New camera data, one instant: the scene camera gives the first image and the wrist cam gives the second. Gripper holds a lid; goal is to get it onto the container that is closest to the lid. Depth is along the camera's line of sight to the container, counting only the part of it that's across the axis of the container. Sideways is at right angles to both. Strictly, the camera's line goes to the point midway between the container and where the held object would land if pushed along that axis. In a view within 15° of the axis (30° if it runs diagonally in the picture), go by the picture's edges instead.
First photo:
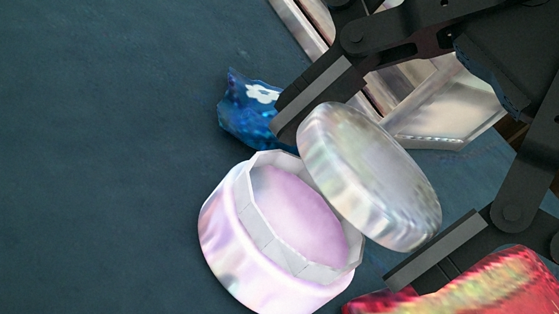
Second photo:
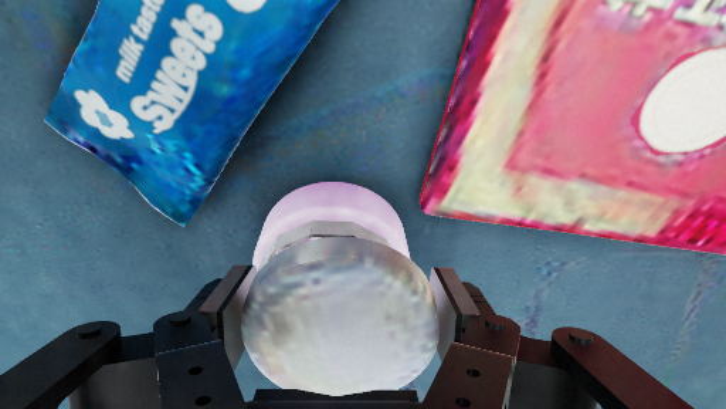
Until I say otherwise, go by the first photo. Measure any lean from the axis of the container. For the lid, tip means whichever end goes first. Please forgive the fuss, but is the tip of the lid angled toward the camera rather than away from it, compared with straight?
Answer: Yes

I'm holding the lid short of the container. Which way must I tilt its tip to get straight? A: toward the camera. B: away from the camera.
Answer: B

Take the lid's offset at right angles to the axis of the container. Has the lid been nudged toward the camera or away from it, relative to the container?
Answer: Away from it

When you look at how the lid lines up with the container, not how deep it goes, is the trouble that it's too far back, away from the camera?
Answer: Yes

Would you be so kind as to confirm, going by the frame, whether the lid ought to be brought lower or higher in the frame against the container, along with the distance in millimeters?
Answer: Higher, 6.3 mm
